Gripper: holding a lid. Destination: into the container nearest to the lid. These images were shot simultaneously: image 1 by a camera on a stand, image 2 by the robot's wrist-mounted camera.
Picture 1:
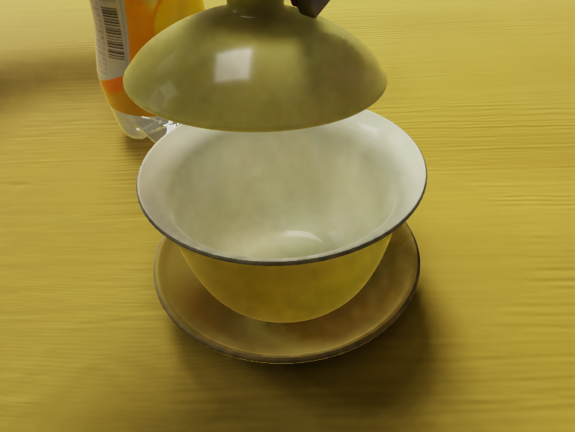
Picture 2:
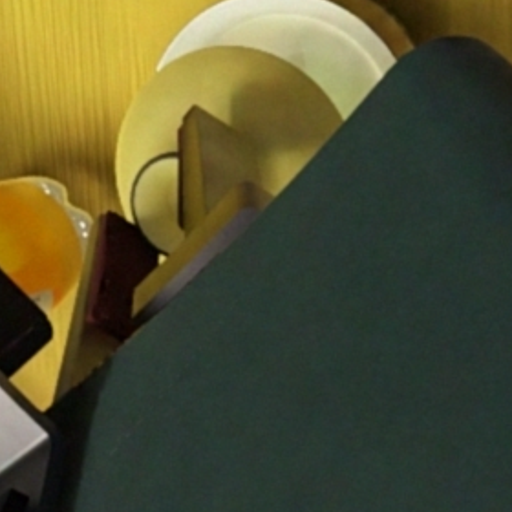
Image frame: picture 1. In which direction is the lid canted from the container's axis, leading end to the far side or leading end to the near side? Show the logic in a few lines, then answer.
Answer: Leading end at [256, 75]
10 mm back along its center line: [256, 40]
If it were straight, that would be at [254, 40]
The difference has a component of 0.8 px to the far side
At about 1.34 px/mm, that's 0.8 / 1.34 = 0.6 mm
Its rear end leans asin(0.6 / 10) = 3° that way, so its leading end points to the near side
=> near side
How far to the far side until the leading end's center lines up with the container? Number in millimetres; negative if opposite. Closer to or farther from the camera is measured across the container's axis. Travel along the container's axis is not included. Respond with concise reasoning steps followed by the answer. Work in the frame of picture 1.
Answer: Picture 1: leading end at [256, 75], container at [281, 162]
Picture 2: leading end at [230, 178], container at [274, 135]
Let g be the gap along the axis, d the offset away from picture 1's camera, and s the offset to the right in picture 1
s ≈ -5.5 mm
In picture 1 it looks 25.5 mm out along the axis: 0.83 g + 0.55 d + 0.01 s = 25.5
In picture 2 it looks 1.2 mm across the axis (down is positive): -0.6 d - 0.8 s = 1.2
Solving: g = 27.3 mm, d = 5.3 mm
=> -5.3
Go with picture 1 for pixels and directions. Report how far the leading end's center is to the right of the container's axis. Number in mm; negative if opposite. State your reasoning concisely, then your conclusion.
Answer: Leading end at [256, 75], container at [281, 162]
Gap along the axis ≈ 27.2 mm
Pushed straight in, it lands at [263, 154]
Its miss has a component of 17.2 px left
Scale that way ≈ 3.12 px/mm
Offset = 17.2 / 3.12 = 5.5 mm
=> -5.5
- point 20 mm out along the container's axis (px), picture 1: [277, 104]
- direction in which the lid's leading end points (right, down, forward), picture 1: [-0.02, 0.81, 0.59]
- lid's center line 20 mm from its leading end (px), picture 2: [198, 197]
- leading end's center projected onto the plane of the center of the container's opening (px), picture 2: [259, 152]
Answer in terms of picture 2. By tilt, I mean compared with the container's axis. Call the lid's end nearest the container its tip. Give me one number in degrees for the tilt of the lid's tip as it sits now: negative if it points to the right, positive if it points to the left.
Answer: -4°
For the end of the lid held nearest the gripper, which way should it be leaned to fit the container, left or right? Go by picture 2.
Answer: right
